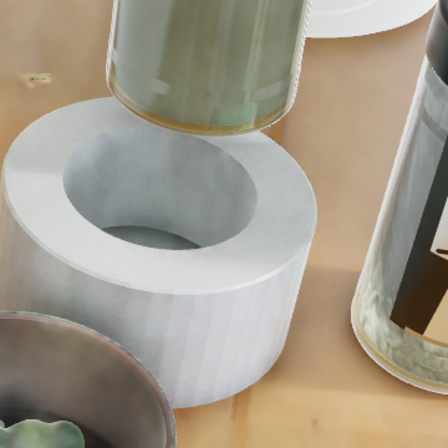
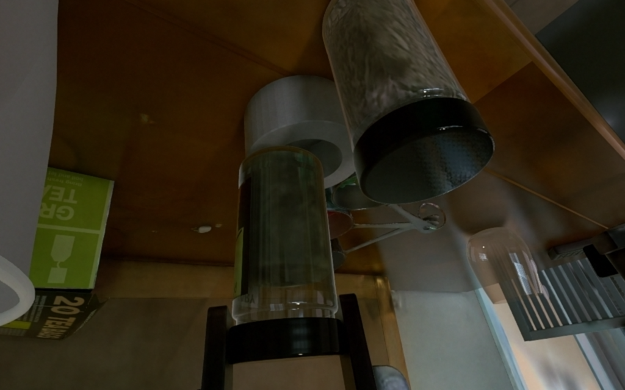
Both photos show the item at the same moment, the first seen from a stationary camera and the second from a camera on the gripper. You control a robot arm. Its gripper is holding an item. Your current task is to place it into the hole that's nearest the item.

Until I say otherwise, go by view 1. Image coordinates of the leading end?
[199, 89]

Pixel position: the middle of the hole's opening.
[160, 186]

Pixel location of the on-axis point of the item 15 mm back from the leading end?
[207, 31]

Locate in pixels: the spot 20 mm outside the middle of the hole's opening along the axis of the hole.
[173, 113]

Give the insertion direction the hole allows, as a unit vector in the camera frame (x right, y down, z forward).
[-0.11, 0.76, 0.64]

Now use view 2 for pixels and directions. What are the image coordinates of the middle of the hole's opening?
[306, 163]

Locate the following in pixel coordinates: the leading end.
[281, 169]

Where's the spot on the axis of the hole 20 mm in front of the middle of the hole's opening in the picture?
[310, 191]

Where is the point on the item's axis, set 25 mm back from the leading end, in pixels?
[282, 211]

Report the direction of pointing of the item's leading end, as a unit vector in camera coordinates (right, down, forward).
[-0.07, -0.87, 0.49]

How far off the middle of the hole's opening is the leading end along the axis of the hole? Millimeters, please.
14 mm

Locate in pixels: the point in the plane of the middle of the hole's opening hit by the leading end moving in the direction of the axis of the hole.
[279, 149]

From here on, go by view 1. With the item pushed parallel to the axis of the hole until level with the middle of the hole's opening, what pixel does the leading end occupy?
[190, 136]

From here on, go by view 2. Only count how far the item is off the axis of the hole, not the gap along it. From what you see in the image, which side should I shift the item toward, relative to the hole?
The right

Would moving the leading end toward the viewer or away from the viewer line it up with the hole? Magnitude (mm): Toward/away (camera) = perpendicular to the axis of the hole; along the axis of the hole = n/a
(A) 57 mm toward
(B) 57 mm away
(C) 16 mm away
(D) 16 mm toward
C

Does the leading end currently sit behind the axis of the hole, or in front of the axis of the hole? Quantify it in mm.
16 mm in front

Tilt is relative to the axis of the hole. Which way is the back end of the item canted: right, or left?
It's canted left.

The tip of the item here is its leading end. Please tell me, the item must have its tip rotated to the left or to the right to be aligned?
To the left.

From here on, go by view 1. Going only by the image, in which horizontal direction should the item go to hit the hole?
Leftward

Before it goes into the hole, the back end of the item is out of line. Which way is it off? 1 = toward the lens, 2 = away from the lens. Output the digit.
2
